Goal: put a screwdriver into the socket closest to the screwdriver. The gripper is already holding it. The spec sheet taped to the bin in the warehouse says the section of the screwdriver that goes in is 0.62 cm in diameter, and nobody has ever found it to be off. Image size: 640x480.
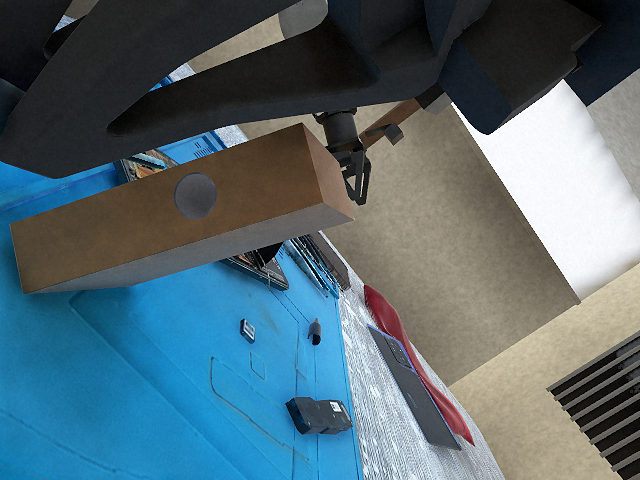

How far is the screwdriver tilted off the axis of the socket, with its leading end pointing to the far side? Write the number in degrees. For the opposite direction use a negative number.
0
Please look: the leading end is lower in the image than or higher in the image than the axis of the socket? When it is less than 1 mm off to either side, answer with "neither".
Higher
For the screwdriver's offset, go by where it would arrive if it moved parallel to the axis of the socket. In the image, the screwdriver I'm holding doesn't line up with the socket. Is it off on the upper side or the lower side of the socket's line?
upper
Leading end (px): (166, 167)
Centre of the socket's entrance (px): (194, 195)
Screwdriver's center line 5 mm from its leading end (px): (154, 163)
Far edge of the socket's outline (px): (176, 189)
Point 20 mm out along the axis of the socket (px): (154, 183)
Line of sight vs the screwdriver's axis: 33°
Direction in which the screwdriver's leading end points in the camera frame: [0.23, 0.03, 0.97]
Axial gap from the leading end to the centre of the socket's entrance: 15.5 mm
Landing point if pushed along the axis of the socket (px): (196, 178)
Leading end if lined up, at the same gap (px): (164, 186)
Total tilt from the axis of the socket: 1°
